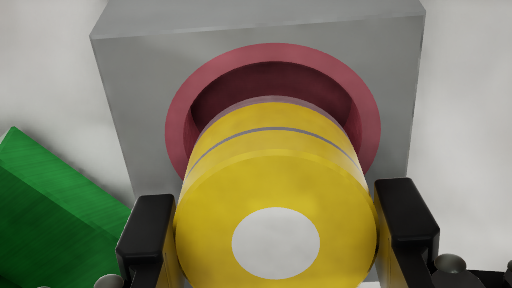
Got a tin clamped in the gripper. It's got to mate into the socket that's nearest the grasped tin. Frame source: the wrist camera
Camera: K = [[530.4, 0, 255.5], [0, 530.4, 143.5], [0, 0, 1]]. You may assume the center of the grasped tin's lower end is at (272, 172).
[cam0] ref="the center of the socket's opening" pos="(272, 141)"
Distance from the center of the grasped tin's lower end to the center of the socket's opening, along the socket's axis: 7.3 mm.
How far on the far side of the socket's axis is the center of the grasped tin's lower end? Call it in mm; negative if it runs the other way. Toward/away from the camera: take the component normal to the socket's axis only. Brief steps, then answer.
Leading end at (272, 172), socket at (272, 141)
Gap along the axis ≈ 7.3 mm
Pushed straight in, it lands at (271, 153)
Its miss has a component of 12.0 px away from the camera
Scale that way ≈ 3.38 px/mm
Offset = 12.0 / 3.38 = 3.6 mm
=> 3.6
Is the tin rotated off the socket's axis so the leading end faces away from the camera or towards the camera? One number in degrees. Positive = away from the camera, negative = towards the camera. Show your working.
Leading end at (272, 172)
20 mm back along its center line: (274, 222)
If it were straight, that would be at (275, 237)
The difference has a component of 13.5 px towards the camera
At about 3.62 px/mm, that's 13.5 / 3.62 = 3.7 mm
Its tail end leans asin(3.7 / 20) = 11° that way, so its leading end points away from the camera
=> 11
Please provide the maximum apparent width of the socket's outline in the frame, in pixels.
179 px
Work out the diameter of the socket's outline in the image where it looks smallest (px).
145 px
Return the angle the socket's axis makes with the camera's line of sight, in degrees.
36 degrees
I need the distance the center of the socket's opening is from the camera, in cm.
12.4 cm
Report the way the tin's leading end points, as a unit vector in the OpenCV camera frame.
[0.01, -0.44, 0.90]
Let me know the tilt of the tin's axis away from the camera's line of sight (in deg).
29 degrees
